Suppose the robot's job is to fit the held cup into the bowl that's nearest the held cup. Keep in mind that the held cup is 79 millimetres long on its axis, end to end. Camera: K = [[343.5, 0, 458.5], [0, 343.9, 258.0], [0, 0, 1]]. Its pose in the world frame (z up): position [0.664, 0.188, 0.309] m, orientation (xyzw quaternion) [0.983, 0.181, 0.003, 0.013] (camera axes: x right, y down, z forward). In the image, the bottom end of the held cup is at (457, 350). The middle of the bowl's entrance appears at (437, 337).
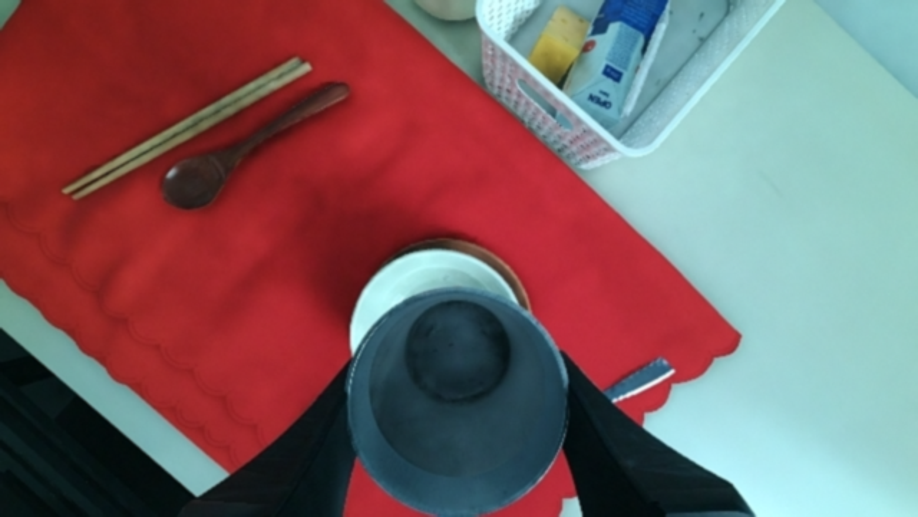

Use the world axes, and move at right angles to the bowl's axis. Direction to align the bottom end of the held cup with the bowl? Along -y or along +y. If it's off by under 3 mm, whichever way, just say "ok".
-y
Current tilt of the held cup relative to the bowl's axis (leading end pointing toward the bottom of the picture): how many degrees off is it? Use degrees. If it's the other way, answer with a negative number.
4.4
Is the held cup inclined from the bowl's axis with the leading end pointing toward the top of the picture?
No
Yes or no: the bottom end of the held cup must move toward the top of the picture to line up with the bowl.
No
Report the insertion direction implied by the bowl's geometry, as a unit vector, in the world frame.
[0.00, 0.00, -1.00]
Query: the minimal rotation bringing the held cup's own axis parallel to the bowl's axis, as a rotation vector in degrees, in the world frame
[4, 1, 0]
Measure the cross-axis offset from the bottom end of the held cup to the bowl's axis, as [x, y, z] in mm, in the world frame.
[-11.5, -11.6, 0.0]
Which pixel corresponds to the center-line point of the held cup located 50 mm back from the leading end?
(457, 376)
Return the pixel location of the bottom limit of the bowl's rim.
(437, 419)
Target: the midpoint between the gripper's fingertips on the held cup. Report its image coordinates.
(457, 372)
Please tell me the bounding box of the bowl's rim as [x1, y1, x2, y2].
[354, 254, 519, 419]
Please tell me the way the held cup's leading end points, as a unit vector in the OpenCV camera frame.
[0.00, 0.05, 1.00]
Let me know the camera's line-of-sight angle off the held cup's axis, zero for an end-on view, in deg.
12.1°
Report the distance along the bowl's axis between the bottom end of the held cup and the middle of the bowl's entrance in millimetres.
Unclear when looking along the axis: roughly 49 to 76 mm. A look from the side would help.
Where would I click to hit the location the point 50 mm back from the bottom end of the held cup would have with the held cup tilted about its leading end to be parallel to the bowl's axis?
(457, 385)
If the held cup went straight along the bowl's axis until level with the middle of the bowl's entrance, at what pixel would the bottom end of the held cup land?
(457, 327)
